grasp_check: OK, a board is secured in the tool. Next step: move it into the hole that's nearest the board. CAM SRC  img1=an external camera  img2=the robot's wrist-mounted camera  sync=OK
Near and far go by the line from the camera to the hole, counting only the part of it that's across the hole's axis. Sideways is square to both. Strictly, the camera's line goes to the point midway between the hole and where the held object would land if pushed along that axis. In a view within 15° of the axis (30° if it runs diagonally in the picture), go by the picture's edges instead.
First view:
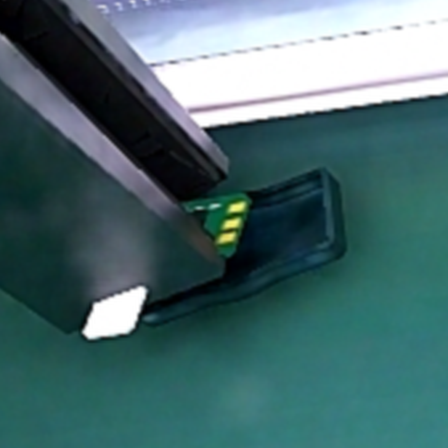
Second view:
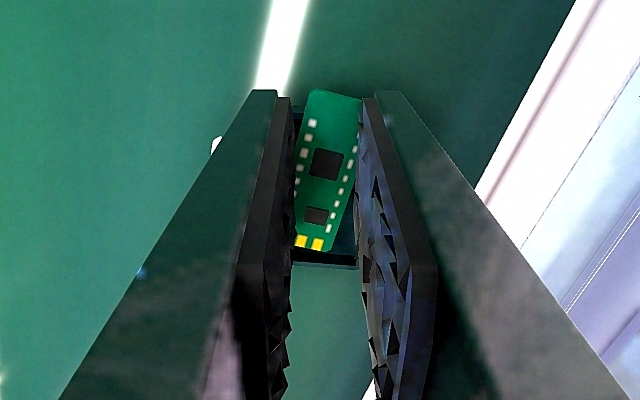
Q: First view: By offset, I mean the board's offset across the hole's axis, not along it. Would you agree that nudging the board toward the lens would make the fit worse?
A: No
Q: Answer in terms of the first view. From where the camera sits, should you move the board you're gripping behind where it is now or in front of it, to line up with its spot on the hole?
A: In front
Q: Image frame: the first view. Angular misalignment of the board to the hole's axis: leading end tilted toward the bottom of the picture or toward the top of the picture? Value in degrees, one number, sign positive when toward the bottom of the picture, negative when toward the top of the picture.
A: 5
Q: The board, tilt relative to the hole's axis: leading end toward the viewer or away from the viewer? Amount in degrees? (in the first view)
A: 6° toward
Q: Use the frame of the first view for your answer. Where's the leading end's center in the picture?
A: (158, 240)
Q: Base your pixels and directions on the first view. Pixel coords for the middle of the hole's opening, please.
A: (231, 240)
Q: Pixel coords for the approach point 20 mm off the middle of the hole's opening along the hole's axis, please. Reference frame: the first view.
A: (153, 174)
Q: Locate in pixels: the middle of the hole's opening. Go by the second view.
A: (325, 198)
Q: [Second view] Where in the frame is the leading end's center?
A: (321, 175)
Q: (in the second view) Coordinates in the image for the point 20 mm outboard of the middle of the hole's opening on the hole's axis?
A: (311, 262)
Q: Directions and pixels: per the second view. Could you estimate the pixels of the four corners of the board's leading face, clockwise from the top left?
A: (310, 86), (379, 104), (329, 249), (271, 236)
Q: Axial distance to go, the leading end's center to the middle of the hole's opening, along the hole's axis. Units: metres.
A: 0.0065 m
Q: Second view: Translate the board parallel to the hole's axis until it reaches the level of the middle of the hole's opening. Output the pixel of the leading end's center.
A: (325, 159)
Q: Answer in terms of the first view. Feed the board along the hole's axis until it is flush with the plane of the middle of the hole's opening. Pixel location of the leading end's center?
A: (183, 259)
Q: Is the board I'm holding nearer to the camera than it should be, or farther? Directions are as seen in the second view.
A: It's nearer than it should be.
